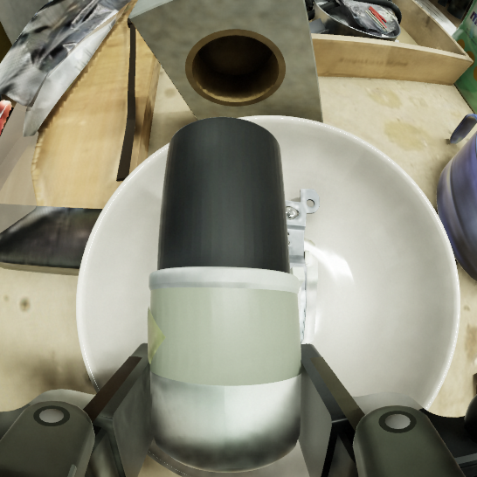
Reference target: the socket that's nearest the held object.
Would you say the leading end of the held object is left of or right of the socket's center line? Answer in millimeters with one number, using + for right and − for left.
-4.1
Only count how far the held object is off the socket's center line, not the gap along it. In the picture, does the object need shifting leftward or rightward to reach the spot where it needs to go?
It needs shifting rightward.
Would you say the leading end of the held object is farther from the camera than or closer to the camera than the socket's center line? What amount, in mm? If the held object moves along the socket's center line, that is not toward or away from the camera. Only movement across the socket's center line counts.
closer, 3.4 mm
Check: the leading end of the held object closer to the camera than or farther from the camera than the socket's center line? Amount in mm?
closer, 3.4 mm
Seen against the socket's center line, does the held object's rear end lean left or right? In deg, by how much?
0°
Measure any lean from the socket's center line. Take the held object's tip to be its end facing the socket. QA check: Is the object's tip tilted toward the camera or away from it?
The tip is tilted 3° toward the camera.
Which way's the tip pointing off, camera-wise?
Toward the camera.
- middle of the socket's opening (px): (235, 71)
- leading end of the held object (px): (224, 149)
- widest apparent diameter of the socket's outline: 87 px
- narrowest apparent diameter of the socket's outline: 66 px
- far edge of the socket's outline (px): (235, 102)
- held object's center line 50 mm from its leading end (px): (223, 322)
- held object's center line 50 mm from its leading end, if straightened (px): (222, 322)
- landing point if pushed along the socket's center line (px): (225, 65)
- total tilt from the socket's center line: 3°
